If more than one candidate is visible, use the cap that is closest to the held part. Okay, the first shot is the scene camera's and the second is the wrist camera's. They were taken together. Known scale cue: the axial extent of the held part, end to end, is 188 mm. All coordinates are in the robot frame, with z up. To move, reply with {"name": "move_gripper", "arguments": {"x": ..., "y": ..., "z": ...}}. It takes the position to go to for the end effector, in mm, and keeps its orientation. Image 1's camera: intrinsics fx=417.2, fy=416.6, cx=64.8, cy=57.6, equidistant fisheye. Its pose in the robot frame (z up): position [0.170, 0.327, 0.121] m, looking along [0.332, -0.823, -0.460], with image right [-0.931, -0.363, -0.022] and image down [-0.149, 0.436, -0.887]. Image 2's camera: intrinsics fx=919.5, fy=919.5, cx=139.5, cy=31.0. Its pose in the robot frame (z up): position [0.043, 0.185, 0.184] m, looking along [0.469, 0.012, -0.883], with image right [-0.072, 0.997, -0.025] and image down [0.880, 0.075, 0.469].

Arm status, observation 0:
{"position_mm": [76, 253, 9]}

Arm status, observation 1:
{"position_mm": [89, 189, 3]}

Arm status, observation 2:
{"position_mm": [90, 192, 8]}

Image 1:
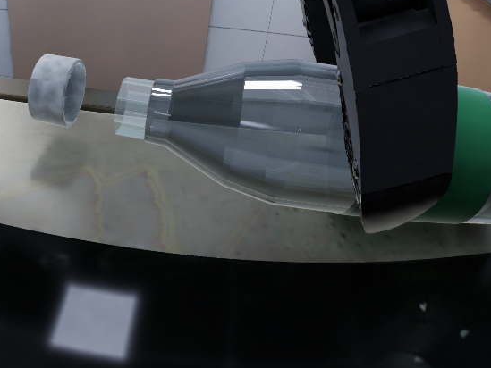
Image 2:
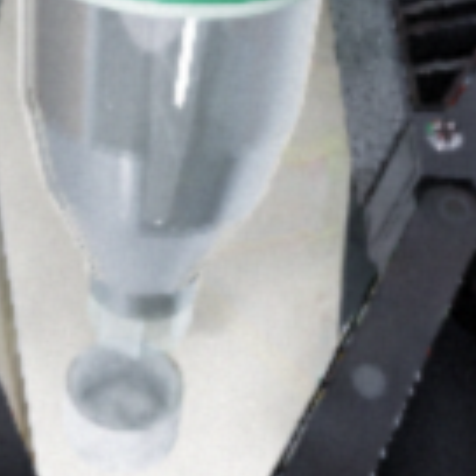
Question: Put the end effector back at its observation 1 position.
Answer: {"name": "move_gripper", "arguments": {"x": 89, "y": 189, "z": 3}}

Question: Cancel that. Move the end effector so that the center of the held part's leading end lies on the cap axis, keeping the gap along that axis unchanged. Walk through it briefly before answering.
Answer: Now at [90, 192, 8]
Move by [0, -2, 0]
x: 90 + 0 = 90
y: 192 - 2 = 190
z: 8 + 0 = 8
Final answer: {"name": "move_gripper", "arguments": {"x": 90, "y": 190, "z": 8}}

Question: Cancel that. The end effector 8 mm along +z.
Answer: {"name": "move_gripper", "arguments": {"x": 90, "y": 192, "z": 16}}
